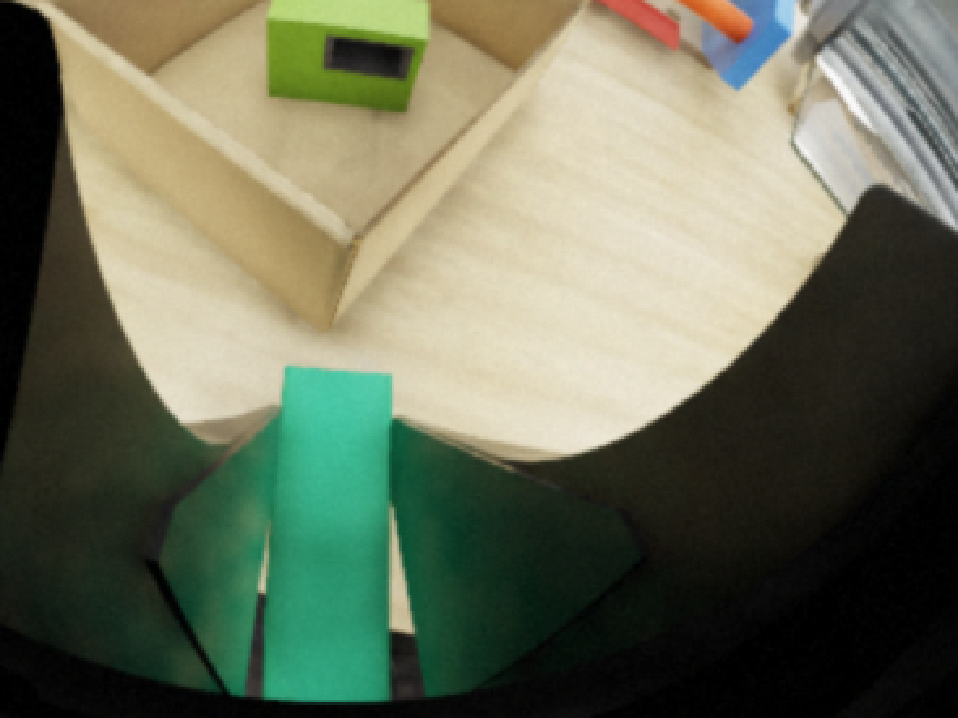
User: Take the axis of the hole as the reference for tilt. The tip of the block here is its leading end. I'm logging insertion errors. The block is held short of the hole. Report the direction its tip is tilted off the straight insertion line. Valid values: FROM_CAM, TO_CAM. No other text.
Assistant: FROM_CAM
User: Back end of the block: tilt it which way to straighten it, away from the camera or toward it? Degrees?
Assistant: Away from the camera, 10°
